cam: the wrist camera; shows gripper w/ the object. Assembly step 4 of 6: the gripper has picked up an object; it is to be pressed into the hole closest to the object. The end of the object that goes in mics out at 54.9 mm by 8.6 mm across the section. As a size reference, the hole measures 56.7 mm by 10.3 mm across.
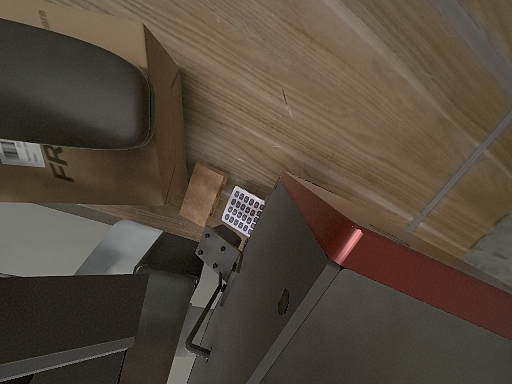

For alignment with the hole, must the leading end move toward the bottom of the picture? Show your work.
Leading end at (228, 202), hole at (216, 200)
Gap along the axis ≈ 20.4 mm
Pushed straight in, it lands at (215, 195)
Its miss has a component of 3.6 px toward the top of the picture
Scale that way ≈ 0.69 px/mm
Offset = 3.6 / 0.69 = 5.2 mm
Final answer: yes

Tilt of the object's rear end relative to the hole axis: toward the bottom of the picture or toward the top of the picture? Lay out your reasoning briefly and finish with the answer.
Leading end at (228, 202)
30 mm back along its center line: (246, 213)
If it were straight, that would be at (247, 212)
The difference has a component of 1.3 px toward the bottom of the picture
At about 0.74 px/mm, that's 1.3 / 0.74 = 1.8 mm
Its rear end leans asin(1.8 / 30) = 3° that way, so its leading end points toward the top of the picture
Final answer: down

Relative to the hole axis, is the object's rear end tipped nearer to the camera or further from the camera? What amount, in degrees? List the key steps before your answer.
If it were straight, the object would be seen about 78° from end-on
It's seen about 69° from end-on
Its rear end leans 78 - 69 = 9° nearer to the camera, so its leading end points further from the camera
Final answer: 9 degrees nearer

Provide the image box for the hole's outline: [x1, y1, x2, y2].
[209, 184, 223, 216]

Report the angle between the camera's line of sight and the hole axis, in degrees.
74

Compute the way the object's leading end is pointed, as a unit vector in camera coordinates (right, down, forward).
[-0.86, -0.46, 0.24]
